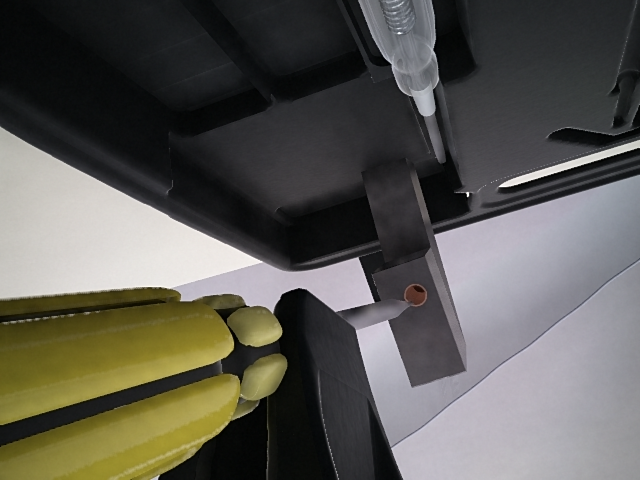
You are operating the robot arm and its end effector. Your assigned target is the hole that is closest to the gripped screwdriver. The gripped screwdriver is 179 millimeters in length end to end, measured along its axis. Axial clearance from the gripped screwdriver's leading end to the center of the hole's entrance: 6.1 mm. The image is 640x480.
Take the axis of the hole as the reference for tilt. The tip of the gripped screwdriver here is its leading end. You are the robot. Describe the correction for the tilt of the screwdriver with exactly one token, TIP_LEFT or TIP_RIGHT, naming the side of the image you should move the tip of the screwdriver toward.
TIP_LEFT
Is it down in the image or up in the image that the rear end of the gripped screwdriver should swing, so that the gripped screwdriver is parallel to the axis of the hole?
Down
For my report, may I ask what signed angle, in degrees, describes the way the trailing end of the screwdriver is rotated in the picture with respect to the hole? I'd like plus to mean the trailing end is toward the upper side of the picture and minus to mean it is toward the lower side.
+4°
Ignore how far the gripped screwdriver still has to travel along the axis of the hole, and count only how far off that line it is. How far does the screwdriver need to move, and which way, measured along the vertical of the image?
2 mm toward the top
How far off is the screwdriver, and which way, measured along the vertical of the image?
2 mm toward the bottom
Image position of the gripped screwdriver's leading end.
(404, 304)
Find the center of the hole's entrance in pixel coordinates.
(415, 295)
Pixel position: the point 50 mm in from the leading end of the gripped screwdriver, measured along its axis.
(339, 323)
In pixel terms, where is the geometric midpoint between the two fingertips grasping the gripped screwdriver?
(288, 325)
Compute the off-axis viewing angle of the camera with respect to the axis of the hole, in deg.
9°
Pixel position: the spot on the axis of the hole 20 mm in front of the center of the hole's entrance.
(410, 306)
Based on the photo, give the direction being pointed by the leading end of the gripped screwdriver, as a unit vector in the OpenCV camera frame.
[0.39, 0.01, 0.92]
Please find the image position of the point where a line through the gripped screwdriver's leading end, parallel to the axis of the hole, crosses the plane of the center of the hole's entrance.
(406, 301)
